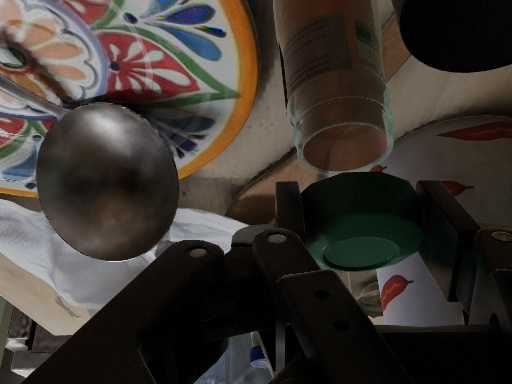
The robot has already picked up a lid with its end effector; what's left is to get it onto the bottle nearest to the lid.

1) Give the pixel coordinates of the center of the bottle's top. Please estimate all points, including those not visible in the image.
x=345, y=151
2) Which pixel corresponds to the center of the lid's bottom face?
x=353, y=207
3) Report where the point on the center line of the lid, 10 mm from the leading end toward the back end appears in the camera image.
x=357, y=233
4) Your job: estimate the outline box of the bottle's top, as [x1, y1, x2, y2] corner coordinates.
[297, 121, 394, 176]
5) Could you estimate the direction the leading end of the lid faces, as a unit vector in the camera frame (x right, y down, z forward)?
[-0.01, -0.83, 0.55]
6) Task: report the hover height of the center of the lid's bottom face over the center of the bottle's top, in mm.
26.4
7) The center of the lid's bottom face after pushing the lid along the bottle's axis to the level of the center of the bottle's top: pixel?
x=344, y=141
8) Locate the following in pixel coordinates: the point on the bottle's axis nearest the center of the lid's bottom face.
x=354, y=215
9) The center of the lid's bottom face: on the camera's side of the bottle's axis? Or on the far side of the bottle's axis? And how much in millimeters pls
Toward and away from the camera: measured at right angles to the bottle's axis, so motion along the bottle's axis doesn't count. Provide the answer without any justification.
6.0 mm to the camera's side
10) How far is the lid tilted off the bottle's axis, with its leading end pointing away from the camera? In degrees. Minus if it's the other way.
3
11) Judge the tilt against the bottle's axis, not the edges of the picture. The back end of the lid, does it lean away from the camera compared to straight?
No
